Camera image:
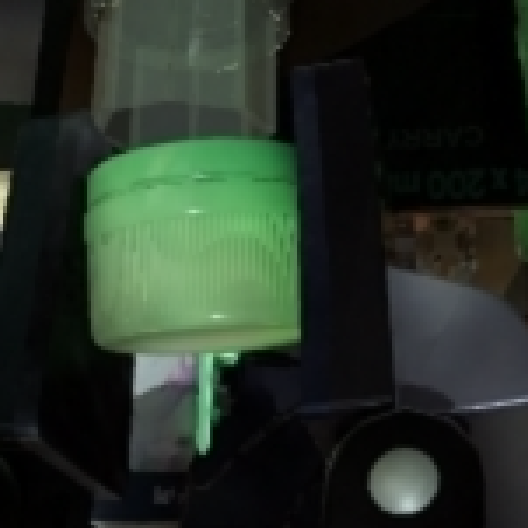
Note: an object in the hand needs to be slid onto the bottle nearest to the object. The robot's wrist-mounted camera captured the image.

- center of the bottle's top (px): (181, 132)
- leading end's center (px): (204, 176)
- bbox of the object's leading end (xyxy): [87, 136, 321, 207]
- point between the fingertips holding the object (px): (211, 143)
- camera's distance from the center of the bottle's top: 10.1 cm
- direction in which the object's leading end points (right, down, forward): [-0.05, -0.93, 0.37]
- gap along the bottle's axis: 5.6 mm
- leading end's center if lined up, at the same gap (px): (179, 180)
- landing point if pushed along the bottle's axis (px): (206, 127)
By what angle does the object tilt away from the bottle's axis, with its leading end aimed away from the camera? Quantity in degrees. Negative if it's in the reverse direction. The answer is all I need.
-0.7
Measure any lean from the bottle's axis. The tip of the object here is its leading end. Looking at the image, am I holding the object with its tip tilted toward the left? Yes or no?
Yes
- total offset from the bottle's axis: 3.2 mm
